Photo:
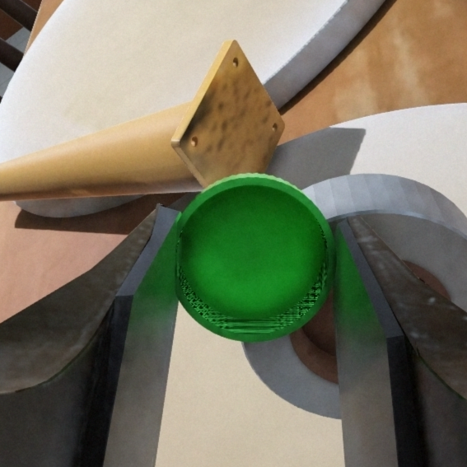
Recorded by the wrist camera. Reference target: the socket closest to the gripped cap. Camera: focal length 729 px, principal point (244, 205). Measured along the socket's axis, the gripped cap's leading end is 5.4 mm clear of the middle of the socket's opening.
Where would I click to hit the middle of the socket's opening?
(371, 325)
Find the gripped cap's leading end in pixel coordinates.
(251, 248)
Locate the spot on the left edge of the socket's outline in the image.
(300, 335)
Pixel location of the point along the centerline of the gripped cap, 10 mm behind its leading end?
(252, 259)
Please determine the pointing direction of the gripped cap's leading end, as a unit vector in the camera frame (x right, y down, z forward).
[-0.01, -0.15, 0.99]
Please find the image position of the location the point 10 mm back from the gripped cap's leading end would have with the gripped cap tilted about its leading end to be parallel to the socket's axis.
(251, 275)
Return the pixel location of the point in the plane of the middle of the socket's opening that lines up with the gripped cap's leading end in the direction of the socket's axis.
(251, 235)
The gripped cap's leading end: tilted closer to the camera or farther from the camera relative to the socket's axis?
Farther
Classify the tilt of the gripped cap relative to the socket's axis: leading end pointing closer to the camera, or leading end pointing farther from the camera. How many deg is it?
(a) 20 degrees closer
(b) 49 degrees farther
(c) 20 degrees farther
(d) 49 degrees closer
c
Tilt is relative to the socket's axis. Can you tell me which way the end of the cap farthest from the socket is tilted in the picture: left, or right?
Right
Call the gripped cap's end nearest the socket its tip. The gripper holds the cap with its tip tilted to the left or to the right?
The tip is tilted to the left.
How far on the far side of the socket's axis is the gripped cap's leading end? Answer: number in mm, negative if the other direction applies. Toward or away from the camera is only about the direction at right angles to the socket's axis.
-29.1
